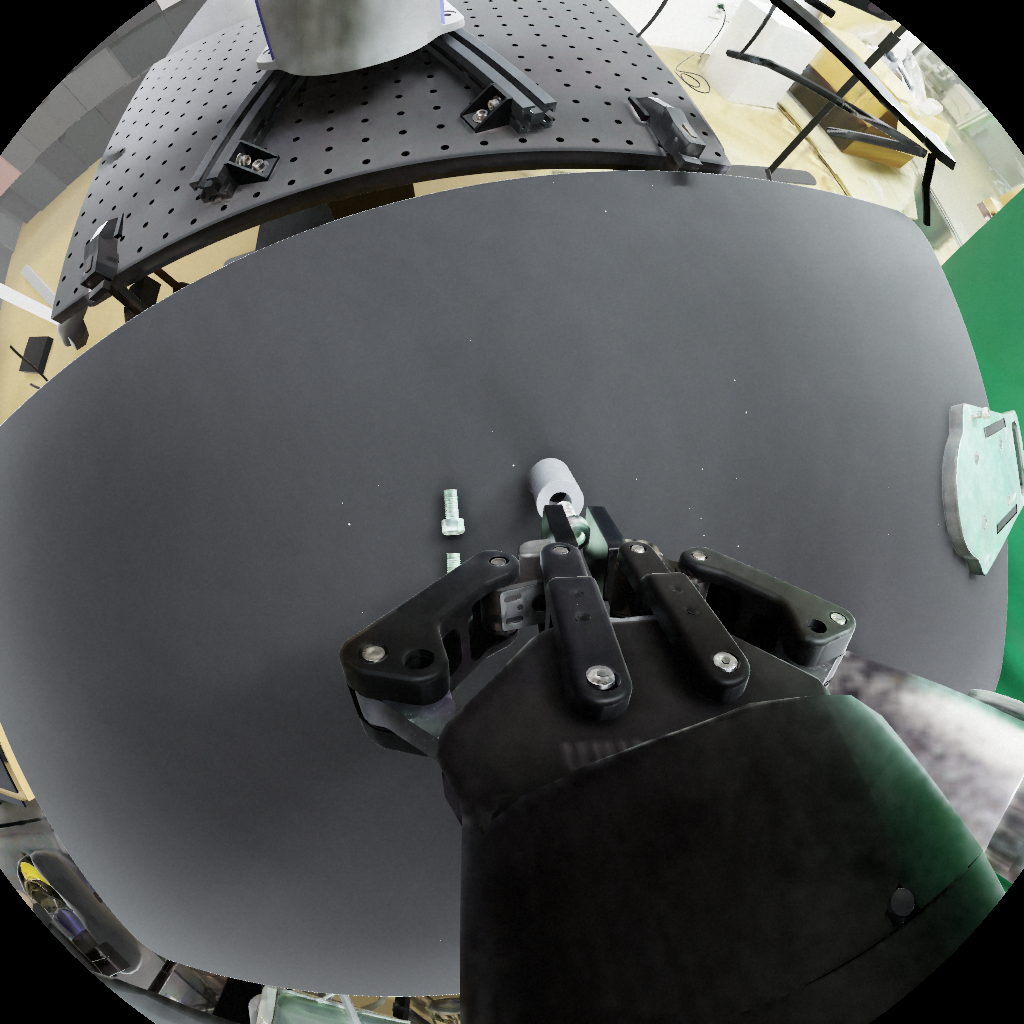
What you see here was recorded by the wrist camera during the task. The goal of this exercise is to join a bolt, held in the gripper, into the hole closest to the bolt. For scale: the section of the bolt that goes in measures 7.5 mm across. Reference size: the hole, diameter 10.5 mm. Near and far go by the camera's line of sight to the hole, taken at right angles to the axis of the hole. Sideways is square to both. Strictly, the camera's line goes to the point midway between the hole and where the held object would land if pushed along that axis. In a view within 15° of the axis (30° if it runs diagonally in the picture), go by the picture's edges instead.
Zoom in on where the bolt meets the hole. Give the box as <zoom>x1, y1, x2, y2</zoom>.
<zoom>510, 460, 610, 560</zoom>
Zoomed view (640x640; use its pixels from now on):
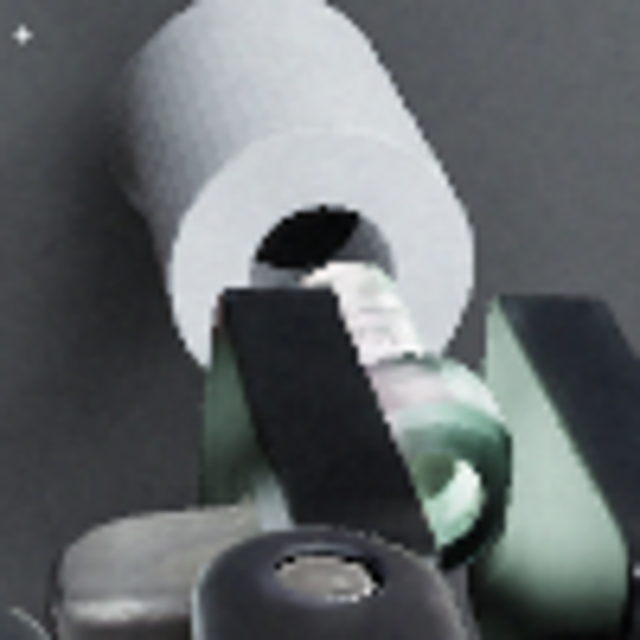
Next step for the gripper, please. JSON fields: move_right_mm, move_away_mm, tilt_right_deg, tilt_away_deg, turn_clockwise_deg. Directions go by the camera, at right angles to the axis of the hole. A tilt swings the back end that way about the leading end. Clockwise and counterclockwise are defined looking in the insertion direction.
{"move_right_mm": -0.3, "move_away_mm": 2.5, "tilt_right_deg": -1, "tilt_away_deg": -6, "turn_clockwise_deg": 0}
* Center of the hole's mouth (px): (322, 275)
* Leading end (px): (342, 313)
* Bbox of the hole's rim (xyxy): [248, 205, 395, 343]
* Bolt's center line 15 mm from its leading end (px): (394, 425)
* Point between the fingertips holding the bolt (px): (392, 436)
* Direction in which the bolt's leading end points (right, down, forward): [-0.11, -0.47, 0.88]
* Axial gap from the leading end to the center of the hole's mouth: 12.9 mm
